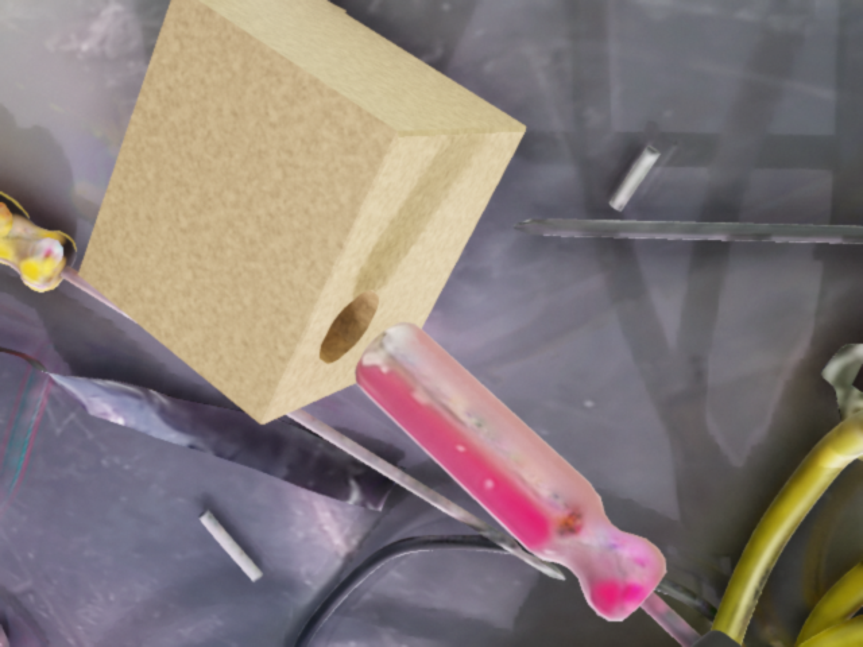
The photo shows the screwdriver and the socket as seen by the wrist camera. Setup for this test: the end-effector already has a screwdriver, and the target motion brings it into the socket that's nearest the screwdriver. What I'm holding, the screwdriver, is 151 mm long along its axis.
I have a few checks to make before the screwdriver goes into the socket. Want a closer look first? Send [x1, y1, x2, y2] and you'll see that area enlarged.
[170, 147, 670, 647]
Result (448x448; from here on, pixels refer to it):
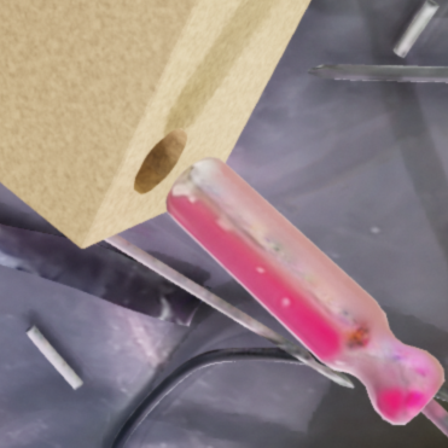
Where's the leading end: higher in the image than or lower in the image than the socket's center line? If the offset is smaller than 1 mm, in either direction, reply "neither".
neither
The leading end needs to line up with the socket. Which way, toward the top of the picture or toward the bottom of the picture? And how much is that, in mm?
down, 0.3 mm
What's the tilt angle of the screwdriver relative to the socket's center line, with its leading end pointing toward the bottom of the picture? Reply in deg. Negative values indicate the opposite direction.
-6
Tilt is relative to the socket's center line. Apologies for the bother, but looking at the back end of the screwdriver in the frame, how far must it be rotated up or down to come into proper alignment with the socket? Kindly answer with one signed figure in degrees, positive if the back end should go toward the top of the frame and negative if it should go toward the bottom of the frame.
+6°
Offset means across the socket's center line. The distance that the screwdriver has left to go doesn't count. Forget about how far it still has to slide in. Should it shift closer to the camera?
No
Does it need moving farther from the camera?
Yes.
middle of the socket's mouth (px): [161, 161]
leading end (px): [183, 176]
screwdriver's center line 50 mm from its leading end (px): [357, 339]
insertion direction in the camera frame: [-0.77, -0.56, 0.30]
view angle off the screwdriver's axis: 71 degrees
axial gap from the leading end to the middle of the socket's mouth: 8.2 mm
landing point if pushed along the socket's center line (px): [155, 155]
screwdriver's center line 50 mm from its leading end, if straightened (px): [374, 319]
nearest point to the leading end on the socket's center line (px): [188, 182]
